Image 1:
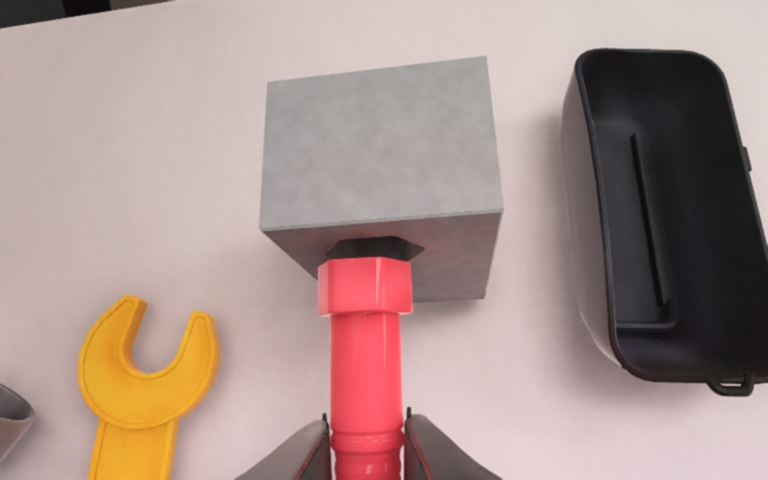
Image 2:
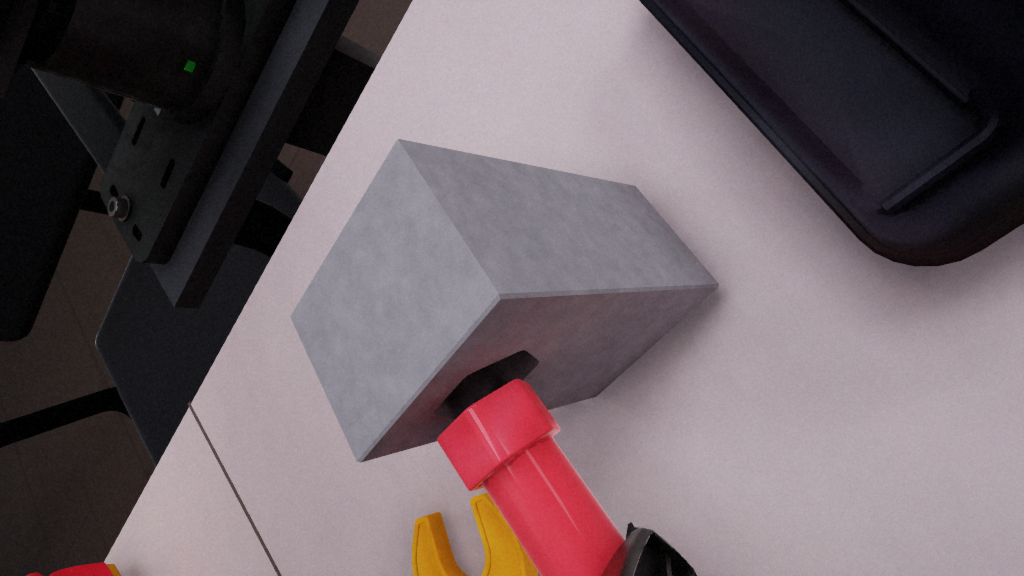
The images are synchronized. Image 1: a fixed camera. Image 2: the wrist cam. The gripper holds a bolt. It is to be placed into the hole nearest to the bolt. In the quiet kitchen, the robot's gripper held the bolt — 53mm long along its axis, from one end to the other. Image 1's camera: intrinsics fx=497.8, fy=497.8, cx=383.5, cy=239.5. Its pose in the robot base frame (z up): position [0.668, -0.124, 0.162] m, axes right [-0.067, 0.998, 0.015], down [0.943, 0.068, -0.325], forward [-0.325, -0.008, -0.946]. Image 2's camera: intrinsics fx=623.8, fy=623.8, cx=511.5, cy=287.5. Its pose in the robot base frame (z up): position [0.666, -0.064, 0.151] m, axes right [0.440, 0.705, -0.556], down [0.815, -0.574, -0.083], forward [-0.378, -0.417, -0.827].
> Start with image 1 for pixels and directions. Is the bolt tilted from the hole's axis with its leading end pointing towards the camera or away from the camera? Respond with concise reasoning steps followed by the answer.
If it were straight, the bolt would be seen about 74° from end-on
It's seen about 81° from end-on
Its tail end leans 81 - 74 = 7° away from the camera, so its leading end points towards the camera
=> towards
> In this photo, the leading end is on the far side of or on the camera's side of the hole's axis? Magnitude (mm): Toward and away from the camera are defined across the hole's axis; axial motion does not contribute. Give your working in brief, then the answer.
Image 1: leading end at [363, 264], hole at [375, 252]
Image 2: leading end at [483, 409], hole at [488, 386]
Let g be the gap along the axis, d the offset away from image 1's camera, and s the offset to the right in image 1
s ≈ -2.6 mm
In image 1 it looks 2.7 mm out along the axis: 0.95 g + 0.3 d = 2.7
In image 2 it looks -3.0 mm across the axis (right is positive): 0.52 d + 0.85 s = -3.0
Solving: g = 3.3 mm, d = -1.5 mm
=> camera's side, 1.5 mm
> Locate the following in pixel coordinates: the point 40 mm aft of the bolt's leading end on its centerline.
[367, 458]
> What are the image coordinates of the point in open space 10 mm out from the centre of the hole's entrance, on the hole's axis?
[376, 295]
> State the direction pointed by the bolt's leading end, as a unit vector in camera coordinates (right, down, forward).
[-0.03, -0.98, 0.21]
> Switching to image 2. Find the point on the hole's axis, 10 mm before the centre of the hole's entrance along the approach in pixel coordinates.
[515, 431]
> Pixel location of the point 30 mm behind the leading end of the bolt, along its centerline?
[580, 553]
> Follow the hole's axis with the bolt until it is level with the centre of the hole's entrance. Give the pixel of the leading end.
[474, 394]
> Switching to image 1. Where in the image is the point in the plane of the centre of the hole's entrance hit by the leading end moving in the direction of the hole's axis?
[363, 250]
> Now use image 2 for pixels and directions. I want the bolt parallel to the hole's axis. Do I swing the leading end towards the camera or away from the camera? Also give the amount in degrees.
away, 6 deg
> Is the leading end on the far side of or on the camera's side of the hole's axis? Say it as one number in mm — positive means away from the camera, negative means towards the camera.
0.0
